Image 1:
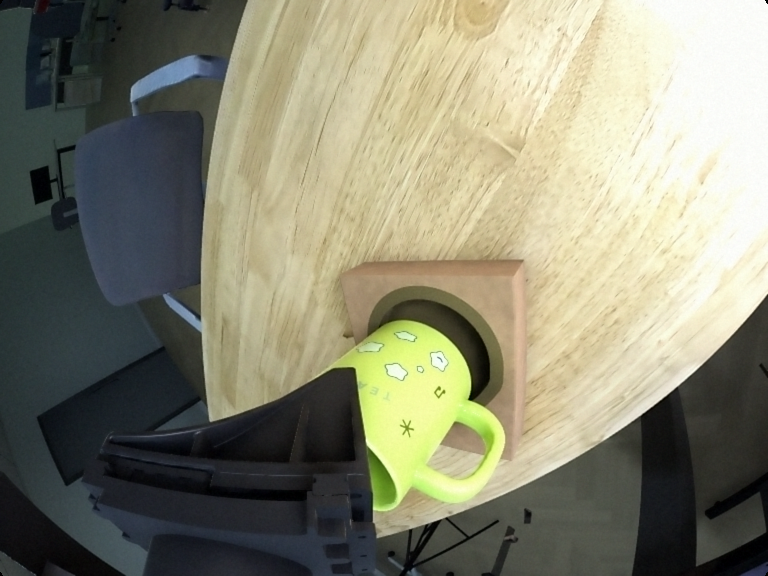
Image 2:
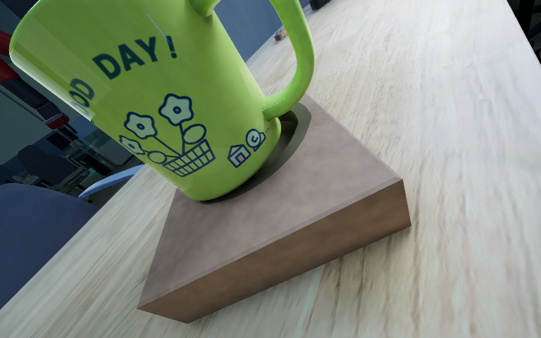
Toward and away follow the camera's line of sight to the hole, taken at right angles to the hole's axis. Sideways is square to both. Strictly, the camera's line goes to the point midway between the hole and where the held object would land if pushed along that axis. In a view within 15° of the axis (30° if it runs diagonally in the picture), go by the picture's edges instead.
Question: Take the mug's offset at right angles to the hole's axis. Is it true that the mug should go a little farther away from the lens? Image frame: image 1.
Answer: No

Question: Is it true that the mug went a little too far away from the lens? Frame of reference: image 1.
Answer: Yes

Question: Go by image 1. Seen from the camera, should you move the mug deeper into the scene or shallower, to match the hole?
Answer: Shallower
